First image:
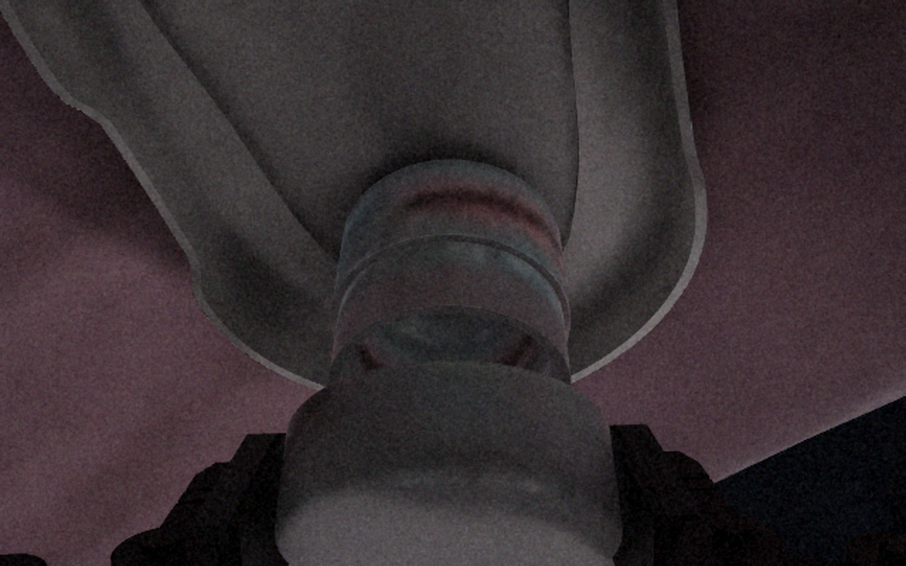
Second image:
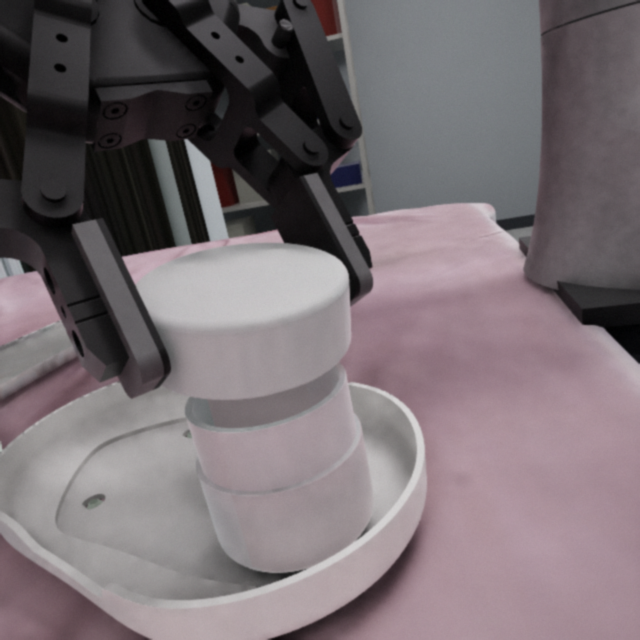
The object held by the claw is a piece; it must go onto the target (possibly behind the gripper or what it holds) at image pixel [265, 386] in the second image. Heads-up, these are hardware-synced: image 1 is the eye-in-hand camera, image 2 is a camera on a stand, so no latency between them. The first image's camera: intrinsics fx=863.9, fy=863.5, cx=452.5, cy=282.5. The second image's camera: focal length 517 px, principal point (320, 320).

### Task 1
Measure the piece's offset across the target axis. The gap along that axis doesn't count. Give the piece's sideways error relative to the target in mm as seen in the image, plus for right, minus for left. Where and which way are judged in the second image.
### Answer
-1.2 mm

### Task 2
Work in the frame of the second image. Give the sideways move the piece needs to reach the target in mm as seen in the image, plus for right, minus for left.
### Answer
+1.2 mm

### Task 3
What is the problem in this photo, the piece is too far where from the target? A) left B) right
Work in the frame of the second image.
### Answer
A

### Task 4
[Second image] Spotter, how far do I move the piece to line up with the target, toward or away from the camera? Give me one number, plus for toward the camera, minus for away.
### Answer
+2.2 mm

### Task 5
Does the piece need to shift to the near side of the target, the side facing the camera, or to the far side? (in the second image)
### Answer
near

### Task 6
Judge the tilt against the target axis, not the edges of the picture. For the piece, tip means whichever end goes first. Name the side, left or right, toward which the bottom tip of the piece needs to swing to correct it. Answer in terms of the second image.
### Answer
right

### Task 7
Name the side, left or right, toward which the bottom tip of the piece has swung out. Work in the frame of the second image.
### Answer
left

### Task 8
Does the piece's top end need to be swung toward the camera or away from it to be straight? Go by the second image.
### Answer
The top end needs to be swung away from the camera.

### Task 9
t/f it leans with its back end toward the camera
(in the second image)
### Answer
true

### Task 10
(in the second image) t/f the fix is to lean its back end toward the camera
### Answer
false
